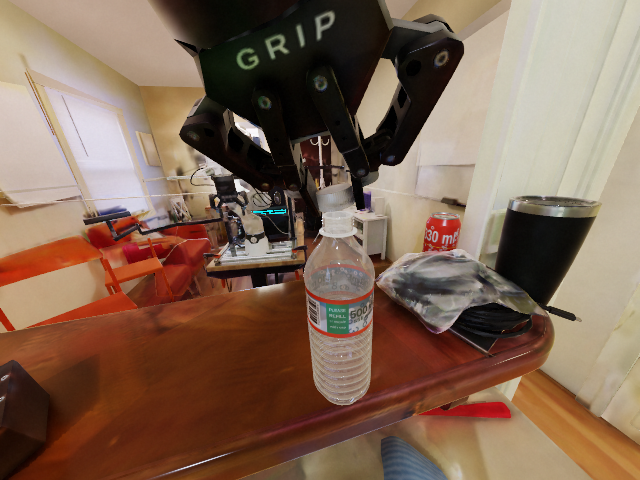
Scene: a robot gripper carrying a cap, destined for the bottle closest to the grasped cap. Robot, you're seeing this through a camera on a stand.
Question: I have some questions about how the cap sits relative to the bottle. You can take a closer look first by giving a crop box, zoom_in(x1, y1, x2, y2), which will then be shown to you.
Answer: zoom_in(300, 150, 400, 250)
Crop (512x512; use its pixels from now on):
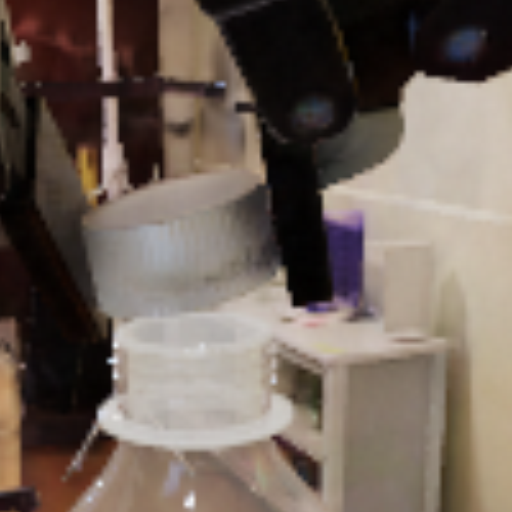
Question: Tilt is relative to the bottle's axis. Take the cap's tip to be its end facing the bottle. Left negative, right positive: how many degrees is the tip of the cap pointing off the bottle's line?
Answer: 11°
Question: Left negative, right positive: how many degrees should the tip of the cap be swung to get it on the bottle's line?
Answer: -11°
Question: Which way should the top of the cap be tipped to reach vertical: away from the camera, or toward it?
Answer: away
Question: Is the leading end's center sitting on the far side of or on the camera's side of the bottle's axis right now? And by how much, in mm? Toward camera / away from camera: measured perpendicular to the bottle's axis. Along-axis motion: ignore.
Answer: Hard to tell from this view: probably between 3.0 mm to the far side and 18.0 mm to the far side. I'd look again from closer, or from another side.
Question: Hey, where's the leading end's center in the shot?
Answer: (189, 284)
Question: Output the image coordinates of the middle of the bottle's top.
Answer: (193, 328)
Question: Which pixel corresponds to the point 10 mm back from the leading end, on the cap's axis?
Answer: (176, 225)
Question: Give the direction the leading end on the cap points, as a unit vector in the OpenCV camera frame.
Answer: [0.25, 0.87, 0.43]
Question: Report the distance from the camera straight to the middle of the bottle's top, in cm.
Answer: 17.0 cm
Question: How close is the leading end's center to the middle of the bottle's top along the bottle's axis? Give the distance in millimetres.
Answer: 6.0 mm
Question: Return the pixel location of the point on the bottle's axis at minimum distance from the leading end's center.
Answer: (192, 291)
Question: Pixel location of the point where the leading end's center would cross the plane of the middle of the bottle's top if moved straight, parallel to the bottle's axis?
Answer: (190, 320)
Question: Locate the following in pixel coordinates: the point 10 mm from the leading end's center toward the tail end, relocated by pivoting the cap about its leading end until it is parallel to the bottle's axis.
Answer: (188, 222)
